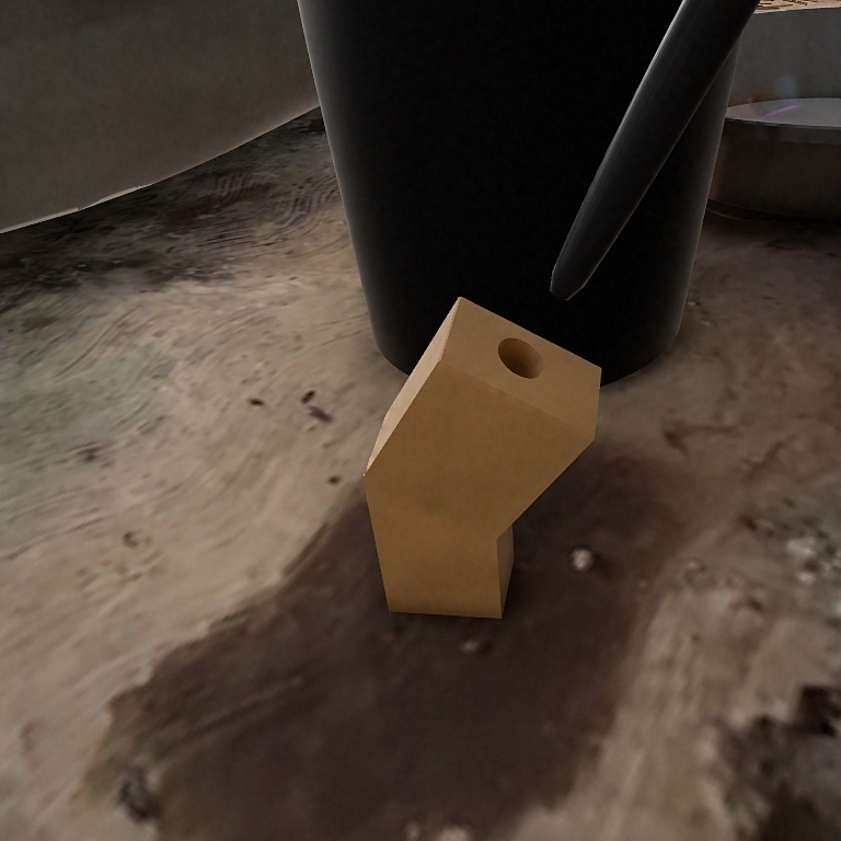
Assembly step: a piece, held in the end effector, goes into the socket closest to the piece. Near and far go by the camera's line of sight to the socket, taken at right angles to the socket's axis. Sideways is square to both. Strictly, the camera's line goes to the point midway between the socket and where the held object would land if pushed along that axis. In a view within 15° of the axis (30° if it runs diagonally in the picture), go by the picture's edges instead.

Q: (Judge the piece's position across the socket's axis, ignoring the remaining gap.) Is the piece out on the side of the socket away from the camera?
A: Yes
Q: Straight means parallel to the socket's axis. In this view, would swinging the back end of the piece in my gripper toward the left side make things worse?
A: Yes
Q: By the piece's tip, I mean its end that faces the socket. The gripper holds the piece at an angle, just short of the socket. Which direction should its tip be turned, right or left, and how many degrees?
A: Left, 7 degrees
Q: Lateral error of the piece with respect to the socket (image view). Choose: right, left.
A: Left
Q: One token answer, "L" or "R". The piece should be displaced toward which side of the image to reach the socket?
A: R
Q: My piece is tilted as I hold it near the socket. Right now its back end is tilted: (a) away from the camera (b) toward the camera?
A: a
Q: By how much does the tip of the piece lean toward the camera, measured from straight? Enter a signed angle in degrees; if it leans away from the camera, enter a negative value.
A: 9°
